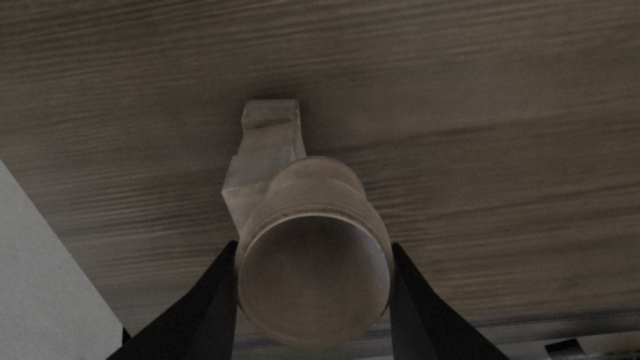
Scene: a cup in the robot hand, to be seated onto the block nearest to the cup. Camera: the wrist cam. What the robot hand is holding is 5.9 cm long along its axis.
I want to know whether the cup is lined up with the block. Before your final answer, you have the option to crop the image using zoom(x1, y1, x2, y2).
zoom(150, 0, 510, 360)
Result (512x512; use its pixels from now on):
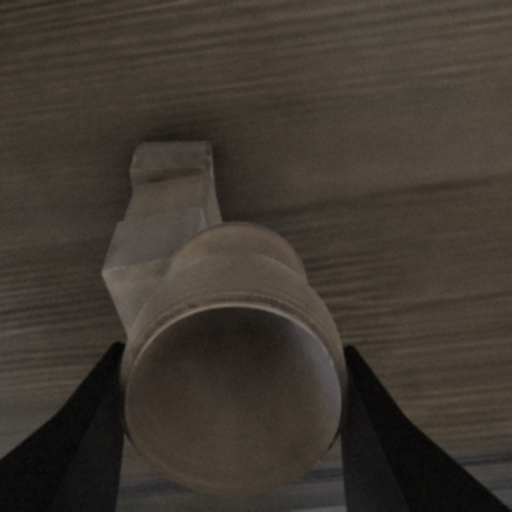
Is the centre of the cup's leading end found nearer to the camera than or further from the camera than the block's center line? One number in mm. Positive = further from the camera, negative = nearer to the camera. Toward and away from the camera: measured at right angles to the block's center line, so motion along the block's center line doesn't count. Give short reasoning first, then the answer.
Leading end at (234, 289), block at (161, 303)
Gap along the axis ≈ 6.4 mm
Pushed straight on, it lands at (235, 276)
Its miss has a component of 34.8 px nearer to the camera
Scale that way ≈ 2.68 px/mm
Offset = 34.8 / 2.68 = 13.0 mm
Answer: -13.0
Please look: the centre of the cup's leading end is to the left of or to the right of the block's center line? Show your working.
Leading end at (234, 289), block at (161, 303)
Gap along the axis ≈ 6.4 mm
Pushed straight on, it lands at (235, 276)
Its miss has a component of 70.3 px to the right
Scale that way ≈ 3.38 px/mm
Offset = 70.3 / 3.38 = 20.8 mm
Answer: right
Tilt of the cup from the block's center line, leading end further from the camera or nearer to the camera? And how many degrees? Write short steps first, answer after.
If it were straight, the cup would be seen about 37° from end-on
It's seen about 23° from end-on
Its rear end leans 37 - 23 = 14° nearer to the camera, so its leading end points further from the camera
Answer: 14° further
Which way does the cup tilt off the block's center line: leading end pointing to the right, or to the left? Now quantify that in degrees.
1° right
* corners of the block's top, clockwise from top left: (98, 271), (195, 255), (219, 332), (129, 346)
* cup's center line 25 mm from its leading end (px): (233, 330)
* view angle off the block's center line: 39°
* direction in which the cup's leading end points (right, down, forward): [0.00, -0.35, 0.94]
